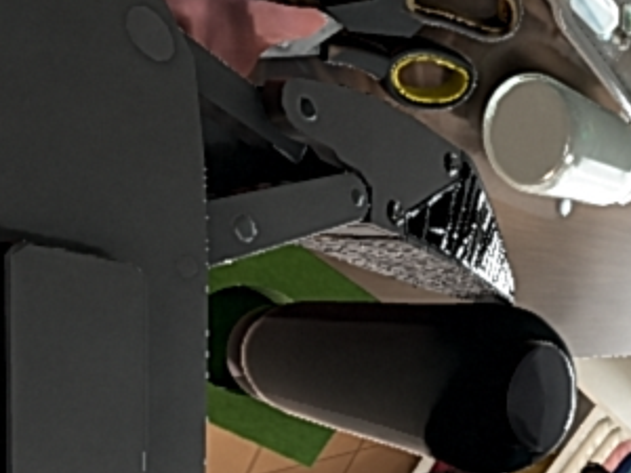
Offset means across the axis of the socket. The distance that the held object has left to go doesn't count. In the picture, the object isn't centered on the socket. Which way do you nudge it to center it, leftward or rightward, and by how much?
Leftward, 3 mm
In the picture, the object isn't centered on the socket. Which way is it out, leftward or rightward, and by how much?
Rightward, 3 mm
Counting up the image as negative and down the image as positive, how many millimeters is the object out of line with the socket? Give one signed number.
+3 mm
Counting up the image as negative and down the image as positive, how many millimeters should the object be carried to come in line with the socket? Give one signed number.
-3 mm
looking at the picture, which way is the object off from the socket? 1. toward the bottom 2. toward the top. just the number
1
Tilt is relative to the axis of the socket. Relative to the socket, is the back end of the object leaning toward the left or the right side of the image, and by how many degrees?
Toward the right side, 11 degrees
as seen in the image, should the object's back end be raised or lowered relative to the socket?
it should be raised.
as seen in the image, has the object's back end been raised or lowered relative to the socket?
it's been lowered.
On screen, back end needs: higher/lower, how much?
Higher, 2°
